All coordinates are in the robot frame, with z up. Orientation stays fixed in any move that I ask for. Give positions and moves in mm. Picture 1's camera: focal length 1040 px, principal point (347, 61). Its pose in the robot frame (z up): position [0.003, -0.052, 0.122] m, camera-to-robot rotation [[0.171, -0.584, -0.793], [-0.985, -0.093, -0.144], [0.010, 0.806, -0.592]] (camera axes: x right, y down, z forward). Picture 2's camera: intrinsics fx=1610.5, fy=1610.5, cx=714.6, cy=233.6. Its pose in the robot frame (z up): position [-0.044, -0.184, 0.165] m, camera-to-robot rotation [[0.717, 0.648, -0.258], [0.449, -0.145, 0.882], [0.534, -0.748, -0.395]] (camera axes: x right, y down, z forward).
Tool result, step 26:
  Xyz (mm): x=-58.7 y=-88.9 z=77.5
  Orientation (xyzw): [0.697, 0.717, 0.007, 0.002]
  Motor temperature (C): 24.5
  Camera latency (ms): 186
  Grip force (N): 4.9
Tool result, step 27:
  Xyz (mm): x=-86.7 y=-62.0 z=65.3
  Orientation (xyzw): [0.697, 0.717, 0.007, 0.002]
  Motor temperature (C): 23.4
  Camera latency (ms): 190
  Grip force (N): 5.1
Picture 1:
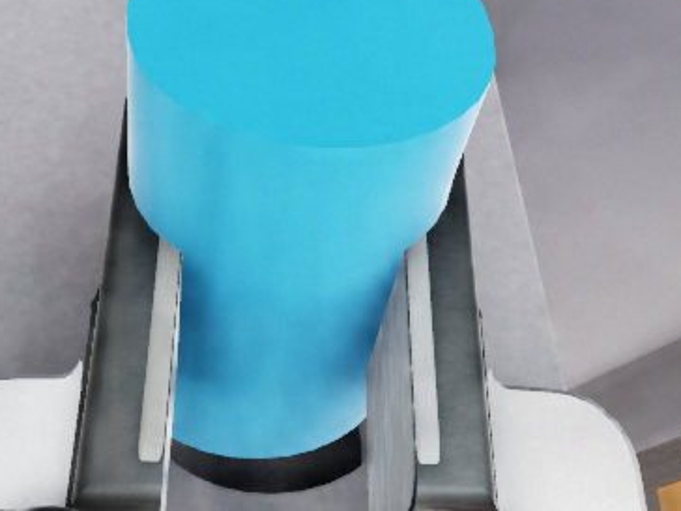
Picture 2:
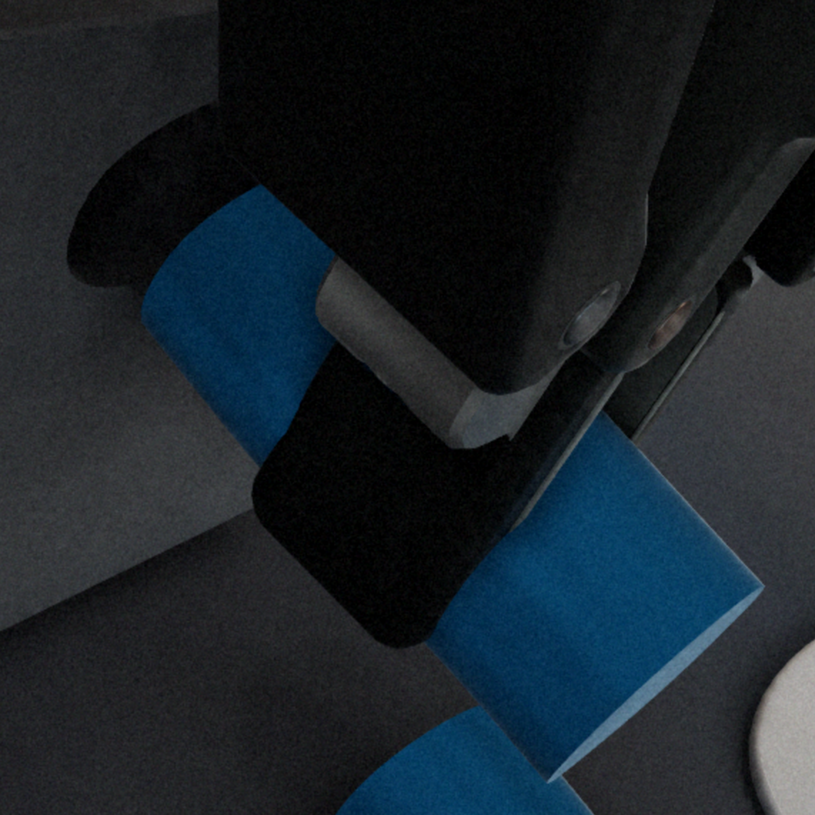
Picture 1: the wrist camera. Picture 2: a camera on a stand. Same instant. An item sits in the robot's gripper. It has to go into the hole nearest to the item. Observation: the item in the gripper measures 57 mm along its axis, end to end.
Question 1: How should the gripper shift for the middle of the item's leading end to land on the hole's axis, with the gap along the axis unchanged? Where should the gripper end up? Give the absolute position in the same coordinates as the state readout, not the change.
x=-86.7 y=-64.8 z=66.3
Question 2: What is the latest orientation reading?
[0.697, 0.717, 0.007, 0.002]
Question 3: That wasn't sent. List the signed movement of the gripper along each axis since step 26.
x=-28.0 y=26.9 z=-12.2
